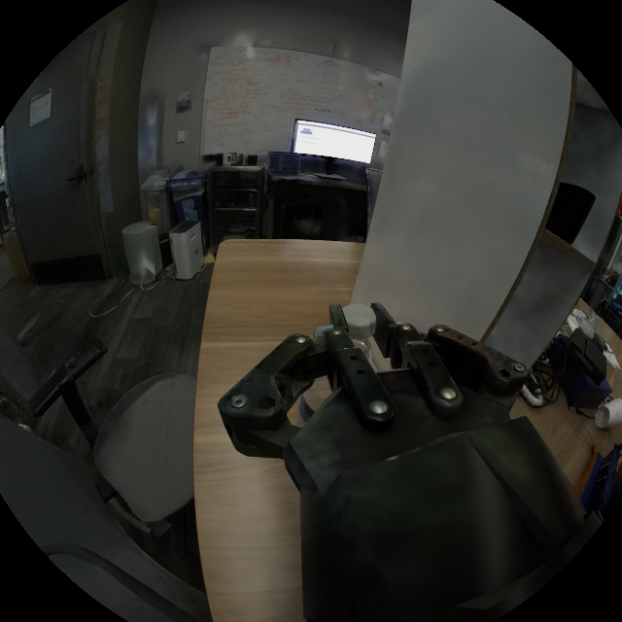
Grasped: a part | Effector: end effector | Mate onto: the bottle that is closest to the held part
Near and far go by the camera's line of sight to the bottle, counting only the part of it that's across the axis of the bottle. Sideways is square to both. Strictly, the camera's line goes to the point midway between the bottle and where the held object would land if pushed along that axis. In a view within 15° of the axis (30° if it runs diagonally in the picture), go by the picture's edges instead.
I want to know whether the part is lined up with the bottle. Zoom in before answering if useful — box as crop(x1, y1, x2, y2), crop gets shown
crop(300, 270, 400, 370)
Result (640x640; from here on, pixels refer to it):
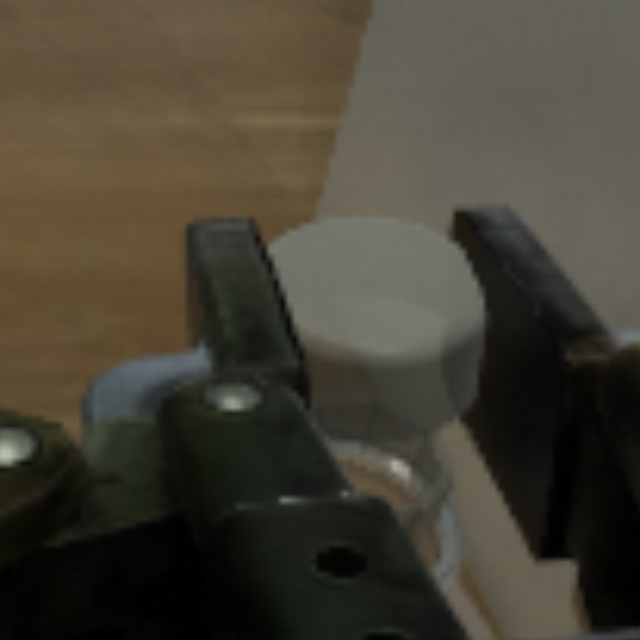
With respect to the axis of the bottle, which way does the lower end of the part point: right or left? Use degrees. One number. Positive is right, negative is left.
10
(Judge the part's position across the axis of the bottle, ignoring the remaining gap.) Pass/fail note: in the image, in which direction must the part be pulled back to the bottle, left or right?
Right
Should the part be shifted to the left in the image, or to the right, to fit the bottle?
It should be shifted to the right.
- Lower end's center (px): (362, 364)
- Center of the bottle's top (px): (369, 450)
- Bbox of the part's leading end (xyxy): [243, 295, 480, 443]
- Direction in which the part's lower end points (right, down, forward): [0.04, 0.82, 0.57]
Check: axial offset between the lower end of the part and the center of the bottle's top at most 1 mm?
No
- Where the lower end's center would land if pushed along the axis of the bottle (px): (335, 446)
